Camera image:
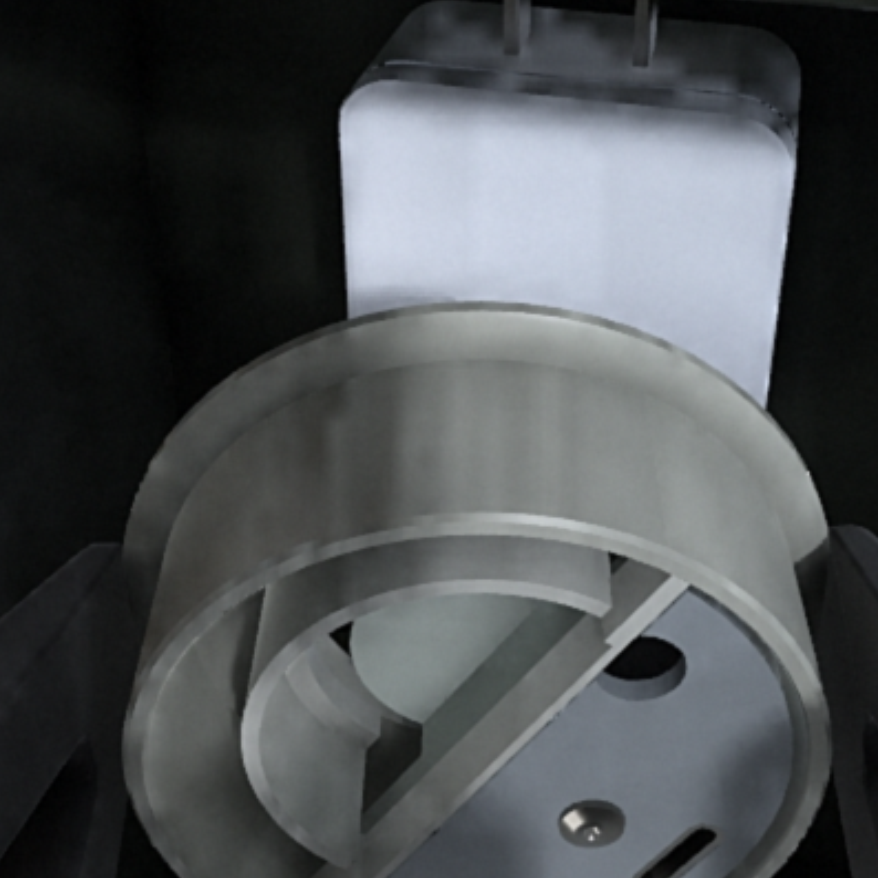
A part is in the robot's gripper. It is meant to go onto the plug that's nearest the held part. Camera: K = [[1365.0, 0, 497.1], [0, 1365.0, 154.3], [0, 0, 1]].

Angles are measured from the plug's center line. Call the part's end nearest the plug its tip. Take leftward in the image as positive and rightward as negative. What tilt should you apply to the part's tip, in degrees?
-13°

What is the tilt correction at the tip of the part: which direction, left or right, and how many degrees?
Right, 13°

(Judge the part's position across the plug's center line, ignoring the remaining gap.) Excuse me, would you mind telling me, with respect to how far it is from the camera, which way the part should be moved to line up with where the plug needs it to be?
Nearer the camera
